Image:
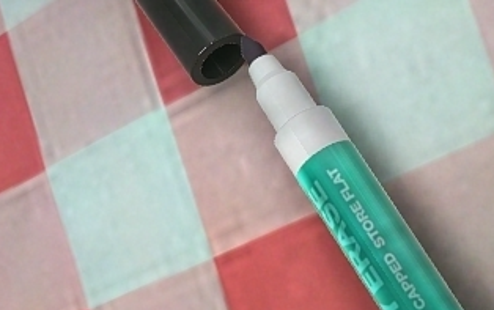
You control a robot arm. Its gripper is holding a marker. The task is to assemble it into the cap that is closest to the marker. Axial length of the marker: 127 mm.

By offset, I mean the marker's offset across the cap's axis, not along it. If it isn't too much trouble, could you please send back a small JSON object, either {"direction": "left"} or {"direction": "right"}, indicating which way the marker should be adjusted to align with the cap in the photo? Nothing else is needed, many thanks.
{"direction": "left"}
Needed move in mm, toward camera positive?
-4.0 mm
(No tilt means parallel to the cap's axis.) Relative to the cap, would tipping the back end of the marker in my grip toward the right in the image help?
Yes
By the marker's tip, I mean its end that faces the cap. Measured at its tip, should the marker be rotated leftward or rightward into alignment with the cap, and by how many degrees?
Leftward, 4.4°
